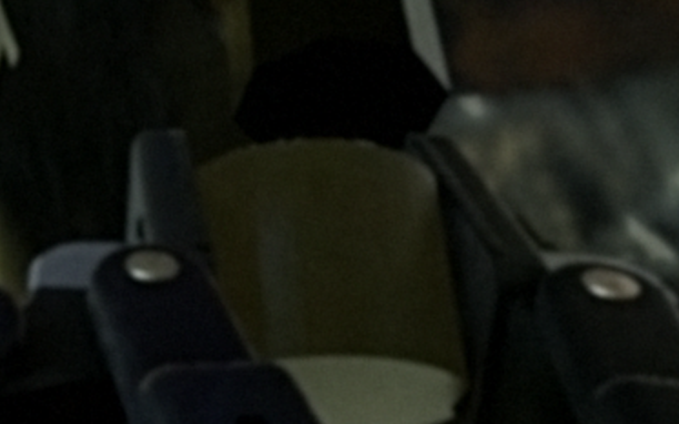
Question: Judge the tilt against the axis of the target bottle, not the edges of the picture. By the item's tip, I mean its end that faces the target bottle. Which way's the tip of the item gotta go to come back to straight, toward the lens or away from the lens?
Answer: Away

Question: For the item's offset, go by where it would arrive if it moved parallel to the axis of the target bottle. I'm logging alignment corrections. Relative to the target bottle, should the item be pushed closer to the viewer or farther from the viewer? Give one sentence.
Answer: It should be pushed closer to the viewer.

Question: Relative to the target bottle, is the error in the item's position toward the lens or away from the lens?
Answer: Away from the lens

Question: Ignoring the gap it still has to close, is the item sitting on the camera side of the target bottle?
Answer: No

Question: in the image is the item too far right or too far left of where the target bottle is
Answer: too far left

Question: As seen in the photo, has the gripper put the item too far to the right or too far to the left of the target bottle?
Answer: It has put it too far to the left.
